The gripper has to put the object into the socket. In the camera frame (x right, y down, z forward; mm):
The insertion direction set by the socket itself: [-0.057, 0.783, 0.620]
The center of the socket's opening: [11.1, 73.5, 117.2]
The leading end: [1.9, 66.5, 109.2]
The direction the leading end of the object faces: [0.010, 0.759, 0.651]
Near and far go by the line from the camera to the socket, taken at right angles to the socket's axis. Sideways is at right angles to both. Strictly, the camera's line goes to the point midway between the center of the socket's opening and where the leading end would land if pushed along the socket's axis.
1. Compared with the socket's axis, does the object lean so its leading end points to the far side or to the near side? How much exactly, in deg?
far side, 3°

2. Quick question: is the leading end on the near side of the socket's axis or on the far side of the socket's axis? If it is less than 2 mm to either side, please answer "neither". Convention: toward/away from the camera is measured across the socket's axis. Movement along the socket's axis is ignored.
near side

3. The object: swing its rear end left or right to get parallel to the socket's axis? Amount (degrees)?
right, 3°

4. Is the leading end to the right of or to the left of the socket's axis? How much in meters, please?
left, 0.0089 m
